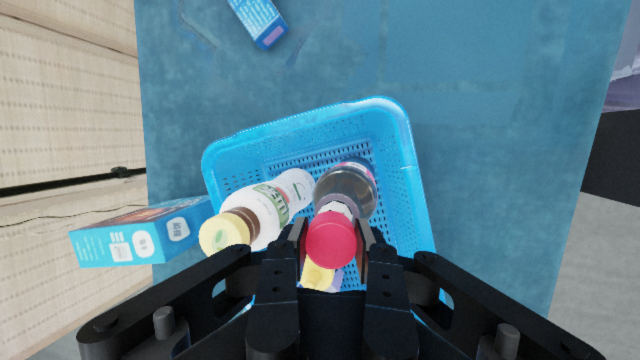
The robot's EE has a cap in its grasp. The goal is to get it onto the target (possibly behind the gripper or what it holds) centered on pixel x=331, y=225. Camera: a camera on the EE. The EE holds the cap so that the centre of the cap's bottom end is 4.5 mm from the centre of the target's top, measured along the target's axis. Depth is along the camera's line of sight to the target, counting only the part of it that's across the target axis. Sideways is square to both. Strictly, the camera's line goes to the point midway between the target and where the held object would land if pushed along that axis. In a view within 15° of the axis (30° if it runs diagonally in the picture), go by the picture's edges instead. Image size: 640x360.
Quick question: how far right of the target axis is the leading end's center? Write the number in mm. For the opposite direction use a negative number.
1.5
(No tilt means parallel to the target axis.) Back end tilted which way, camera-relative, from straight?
Toward the camera.
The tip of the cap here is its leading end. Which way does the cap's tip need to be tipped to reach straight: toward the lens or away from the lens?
Toward the lens, by 4°.
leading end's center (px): (331, 233)
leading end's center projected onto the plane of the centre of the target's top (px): (332, 230)
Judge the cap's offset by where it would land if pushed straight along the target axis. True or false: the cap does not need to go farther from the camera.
True
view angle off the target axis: 22 degrees
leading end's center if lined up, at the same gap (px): (330, 228)
